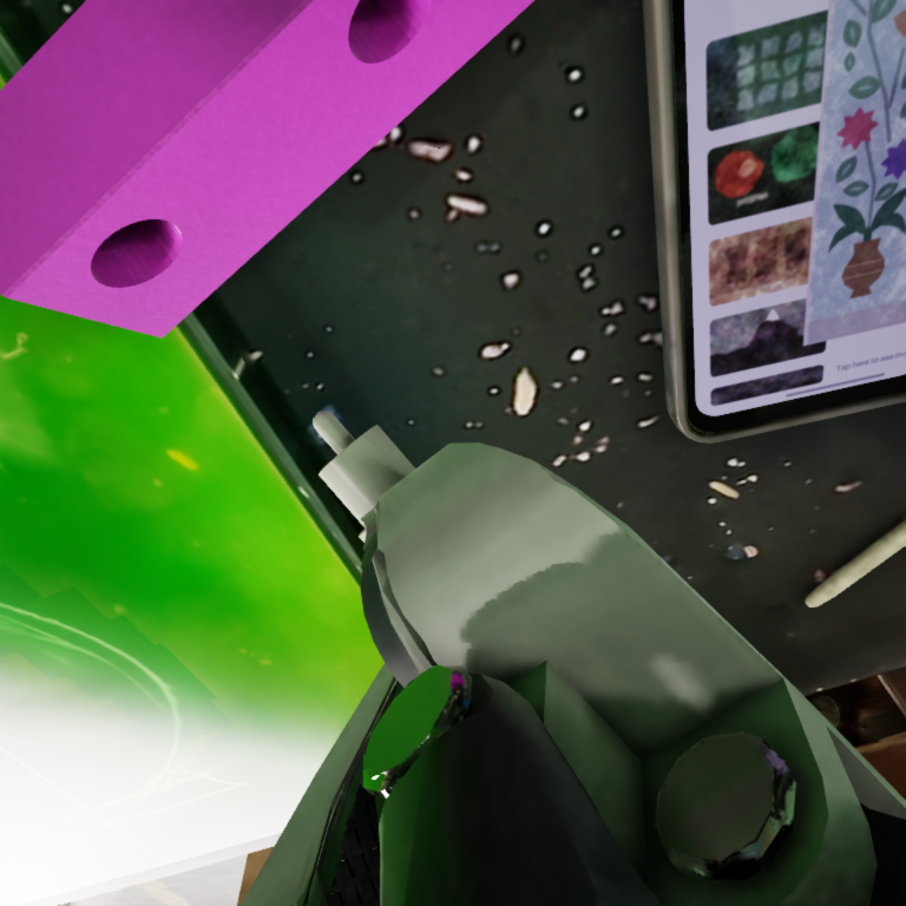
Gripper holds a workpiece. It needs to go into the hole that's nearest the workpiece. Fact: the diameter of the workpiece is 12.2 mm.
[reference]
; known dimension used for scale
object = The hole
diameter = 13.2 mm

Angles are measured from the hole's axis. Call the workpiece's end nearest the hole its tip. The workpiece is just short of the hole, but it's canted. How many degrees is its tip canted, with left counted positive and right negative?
+4°
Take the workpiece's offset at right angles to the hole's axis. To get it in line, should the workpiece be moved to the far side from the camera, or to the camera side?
To the far side from the camera, 5.4 mm.
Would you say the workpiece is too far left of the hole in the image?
No
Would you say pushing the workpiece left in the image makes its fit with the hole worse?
No
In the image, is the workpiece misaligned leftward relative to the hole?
No
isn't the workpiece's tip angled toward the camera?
yes
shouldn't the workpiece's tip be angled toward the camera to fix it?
no
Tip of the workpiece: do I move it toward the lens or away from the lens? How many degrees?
Away from the lens, 8°
